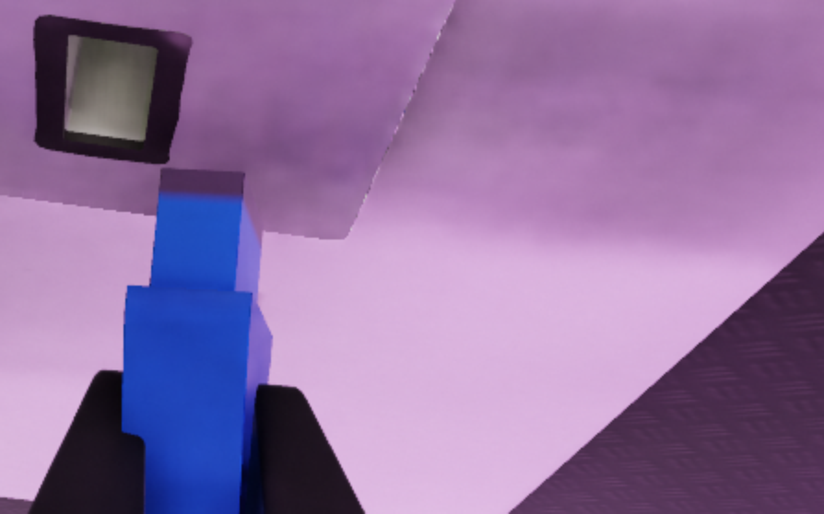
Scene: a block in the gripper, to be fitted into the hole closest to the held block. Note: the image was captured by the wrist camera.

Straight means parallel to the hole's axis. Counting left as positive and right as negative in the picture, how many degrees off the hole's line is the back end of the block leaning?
-2°
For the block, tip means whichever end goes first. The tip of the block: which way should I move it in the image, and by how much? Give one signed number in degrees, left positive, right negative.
-2°
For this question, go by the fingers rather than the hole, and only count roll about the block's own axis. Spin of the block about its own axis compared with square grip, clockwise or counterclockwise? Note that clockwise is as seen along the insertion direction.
counterclockwise
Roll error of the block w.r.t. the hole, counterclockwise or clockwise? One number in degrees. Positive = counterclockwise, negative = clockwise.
11
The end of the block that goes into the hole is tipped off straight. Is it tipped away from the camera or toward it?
toward
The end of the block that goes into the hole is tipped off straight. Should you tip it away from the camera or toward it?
away
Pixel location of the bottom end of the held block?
(215, 197)
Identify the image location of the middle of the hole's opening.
(107, 96)
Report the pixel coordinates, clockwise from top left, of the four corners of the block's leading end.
(160, 167), (244, 171), (263, 225), (189, 220)
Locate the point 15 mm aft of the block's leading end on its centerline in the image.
(199, 380)
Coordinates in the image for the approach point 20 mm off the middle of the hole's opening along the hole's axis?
(72, 318)
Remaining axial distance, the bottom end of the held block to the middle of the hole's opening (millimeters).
8.2 mm
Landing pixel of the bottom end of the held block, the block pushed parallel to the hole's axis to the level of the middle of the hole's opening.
(225, 110)
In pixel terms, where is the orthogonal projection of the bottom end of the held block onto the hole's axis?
(93, 183)
